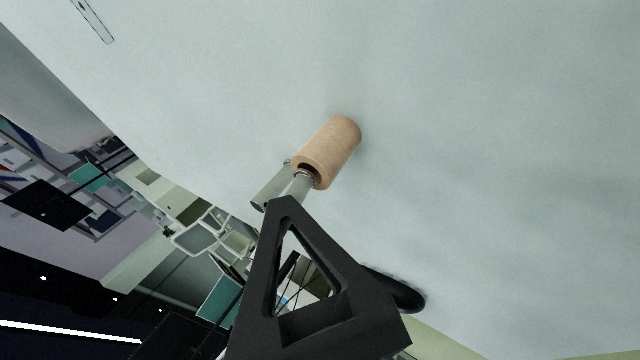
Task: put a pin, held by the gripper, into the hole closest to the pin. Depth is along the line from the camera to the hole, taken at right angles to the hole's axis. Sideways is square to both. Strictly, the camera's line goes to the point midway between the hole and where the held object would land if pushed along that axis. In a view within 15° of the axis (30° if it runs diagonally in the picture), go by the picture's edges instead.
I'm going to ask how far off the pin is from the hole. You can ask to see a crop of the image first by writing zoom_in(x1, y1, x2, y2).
zoom_in(250, 140, 350, 240)
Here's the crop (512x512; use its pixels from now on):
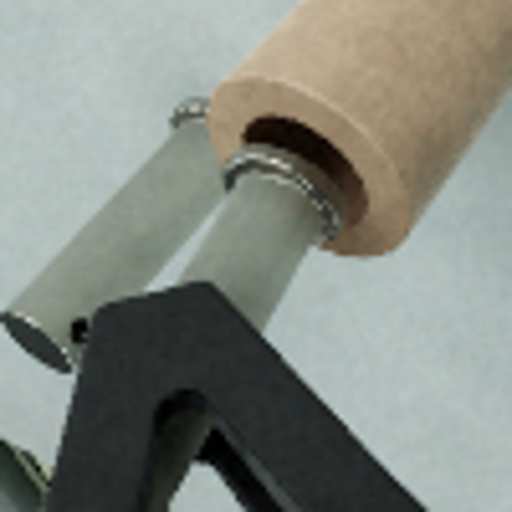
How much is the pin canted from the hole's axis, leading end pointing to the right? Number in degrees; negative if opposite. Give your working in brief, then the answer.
Leading end at [289, 187]
10 mm back along its center line: [256, 244]
If it were straight, that would be at [247, 238]
The difference has a component of 11.1 px to the right
At about 7.63 px/mm, that's 11.1 / 7.63 = 1.5 mm
Its tail end leans asin(1.5 / 10) = 9° that way, so its leading end points to the left
So: -9
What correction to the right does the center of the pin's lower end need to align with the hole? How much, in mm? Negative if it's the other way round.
0.3
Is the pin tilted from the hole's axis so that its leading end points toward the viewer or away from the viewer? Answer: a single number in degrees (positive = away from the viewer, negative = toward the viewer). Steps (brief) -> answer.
Leading end at [289, 187]
10 mm back along its center line: [256, 244]
If it were straight, that would be at [247, 238]
The difference has a component of 0.0 px toward the viewer
At about 3.45 px/mm, that's 0.0 / 3.45 = 0.0 mm
Its tail end leans asin(0.0 / 10) = 0° that way
So: 0
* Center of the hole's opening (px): [304, 173]
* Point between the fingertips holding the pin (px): [157, 321]
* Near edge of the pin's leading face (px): [311, 160]
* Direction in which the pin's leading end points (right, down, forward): [0.40, -0.76, 0.51]
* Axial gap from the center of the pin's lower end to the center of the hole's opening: 1.4 mm
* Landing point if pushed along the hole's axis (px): [295, 180]
